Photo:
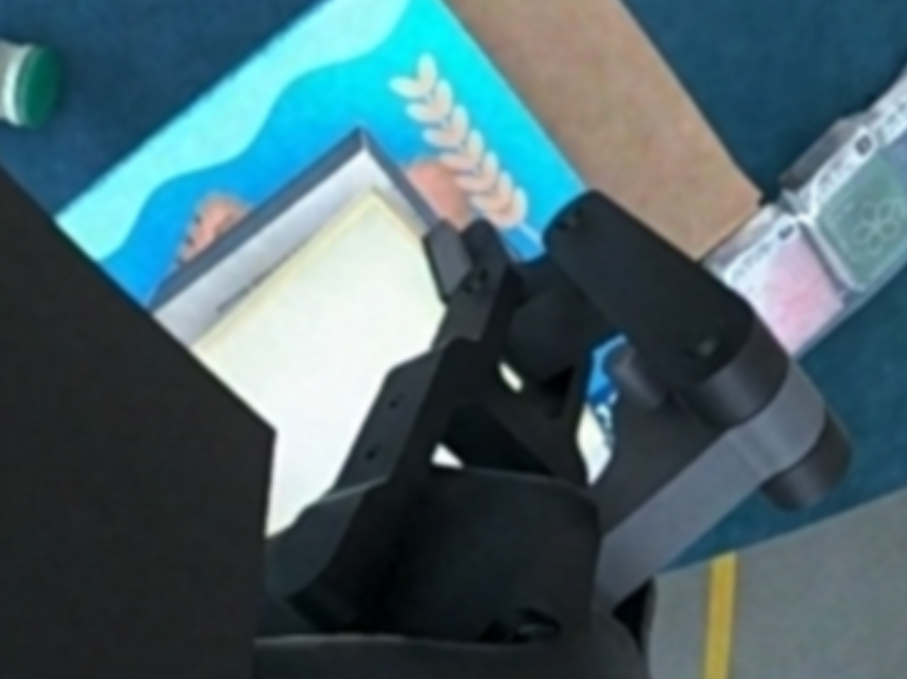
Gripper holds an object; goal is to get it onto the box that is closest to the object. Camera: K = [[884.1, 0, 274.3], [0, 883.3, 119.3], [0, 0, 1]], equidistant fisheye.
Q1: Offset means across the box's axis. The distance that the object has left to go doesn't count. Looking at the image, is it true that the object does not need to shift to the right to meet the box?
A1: No
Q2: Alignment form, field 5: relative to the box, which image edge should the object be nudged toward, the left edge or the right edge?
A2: Right edge
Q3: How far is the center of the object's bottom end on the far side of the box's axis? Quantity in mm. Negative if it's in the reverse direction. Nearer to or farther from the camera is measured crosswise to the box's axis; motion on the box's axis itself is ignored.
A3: -6
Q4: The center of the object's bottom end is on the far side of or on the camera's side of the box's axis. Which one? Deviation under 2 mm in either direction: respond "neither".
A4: camera's side
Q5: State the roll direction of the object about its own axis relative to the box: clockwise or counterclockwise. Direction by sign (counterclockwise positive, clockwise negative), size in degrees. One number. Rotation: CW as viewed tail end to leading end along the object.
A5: 4.6
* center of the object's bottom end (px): (370, 398)
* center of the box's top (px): (398, 415)
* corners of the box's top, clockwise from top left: (131, 327), (365, 144), (635, 478), (418, 617)
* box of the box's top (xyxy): [131, 144, 635, 617]
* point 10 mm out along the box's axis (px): (400, 436)
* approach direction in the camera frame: [0.07, -0.17, 0.98]
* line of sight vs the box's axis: 29.3 degrees
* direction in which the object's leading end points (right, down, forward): [0.05, -0.18, 0.98]
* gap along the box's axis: 2 mm
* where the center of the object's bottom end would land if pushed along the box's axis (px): (370, 394)
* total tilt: 1.0 degrees
